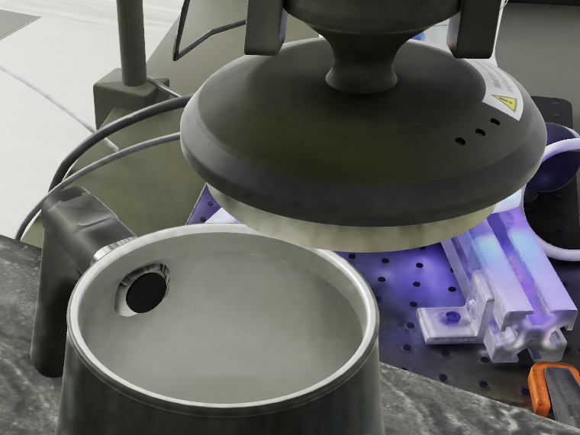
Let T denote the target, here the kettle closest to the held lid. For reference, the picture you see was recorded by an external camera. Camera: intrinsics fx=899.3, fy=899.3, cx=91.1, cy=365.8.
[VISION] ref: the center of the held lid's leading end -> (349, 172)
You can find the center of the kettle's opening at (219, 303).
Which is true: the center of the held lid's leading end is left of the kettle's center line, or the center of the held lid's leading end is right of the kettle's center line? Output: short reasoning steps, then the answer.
Lower end at (349, 172), kettle at (219, 303)
Gap along the axis ≈ 34.0 mm
Pushed straight in, it lands at (334, 287)
Its miss has a component of 113.3 px right
Scale that way ≈ 3.86 px/mm
Offset = 113.3 / 3.86 = 29.4 mm
=> right
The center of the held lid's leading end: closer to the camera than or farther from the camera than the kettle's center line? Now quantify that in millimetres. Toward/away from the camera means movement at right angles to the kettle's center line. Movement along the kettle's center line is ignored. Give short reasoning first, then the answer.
Lower end at (349, 172), kettle at (219, 303)
Gap along the axis ≈ 34.0 mm
Pushed straight in, it lands at (334, 287)
Its miss has a component of 23.3 px farther from the camera
Scale that way ≈ 2.26 px/mm
Offset = 23.3 / 2.26 = 10.3 mm
=> 10.3 mm farther
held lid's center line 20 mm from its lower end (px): (359, 93)
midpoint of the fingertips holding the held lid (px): (364, 53)
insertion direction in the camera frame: [0.07, 0.75, 0.65]
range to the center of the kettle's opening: 24.0 cm
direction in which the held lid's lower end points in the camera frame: [0.08, 0.75, 0.66]
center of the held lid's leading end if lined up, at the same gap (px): (222, 190)
